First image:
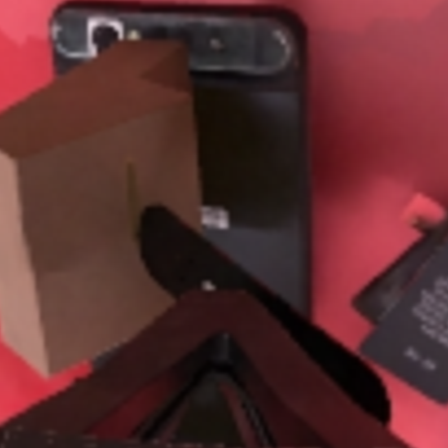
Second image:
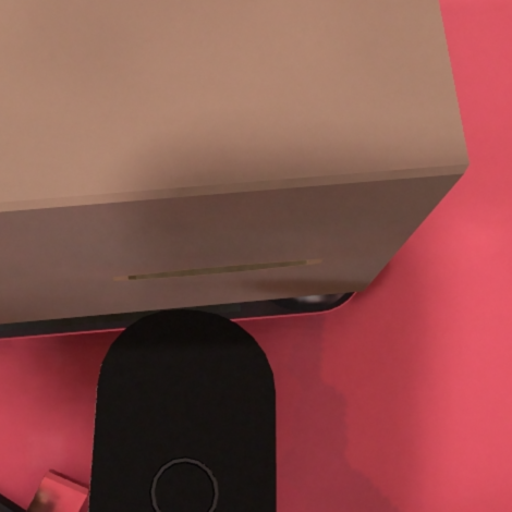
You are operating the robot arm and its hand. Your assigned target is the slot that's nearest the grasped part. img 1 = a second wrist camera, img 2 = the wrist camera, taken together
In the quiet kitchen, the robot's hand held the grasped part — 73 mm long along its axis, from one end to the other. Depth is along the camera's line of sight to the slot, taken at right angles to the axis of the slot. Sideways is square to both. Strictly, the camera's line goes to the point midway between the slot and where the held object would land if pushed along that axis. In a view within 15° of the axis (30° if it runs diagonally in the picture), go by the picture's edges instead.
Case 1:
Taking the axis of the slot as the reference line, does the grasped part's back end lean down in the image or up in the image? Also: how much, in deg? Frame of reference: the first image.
down, 9°

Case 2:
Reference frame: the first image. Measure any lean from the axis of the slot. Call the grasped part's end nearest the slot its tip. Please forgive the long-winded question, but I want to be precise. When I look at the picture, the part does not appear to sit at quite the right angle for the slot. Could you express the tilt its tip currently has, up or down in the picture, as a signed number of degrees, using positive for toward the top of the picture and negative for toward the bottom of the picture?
+9°

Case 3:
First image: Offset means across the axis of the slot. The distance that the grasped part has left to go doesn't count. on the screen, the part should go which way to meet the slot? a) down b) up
b

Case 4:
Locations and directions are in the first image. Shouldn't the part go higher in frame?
Yes
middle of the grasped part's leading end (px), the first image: [140, 226]
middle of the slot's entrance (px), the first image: [133, 202]
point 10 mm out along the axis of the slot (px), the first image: [162, 217]
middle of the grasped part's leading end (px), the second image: [189, 311]
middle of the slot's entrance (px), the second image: [218, 270]
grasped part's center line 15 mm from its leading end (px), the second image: [184, 463]
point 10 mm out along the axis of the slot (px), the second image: [228, 365]
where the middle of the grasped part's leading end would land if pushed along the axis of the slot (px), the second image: [185, 268]
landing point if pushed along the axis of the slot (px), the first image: [127, 220]

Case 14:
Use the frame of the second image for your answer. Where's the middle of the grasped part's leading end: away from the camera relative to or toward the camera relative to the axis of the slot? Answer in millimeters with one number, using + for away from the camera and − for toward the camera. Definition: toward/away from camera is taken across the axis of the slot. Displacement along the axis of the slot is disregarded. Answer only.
-2.1
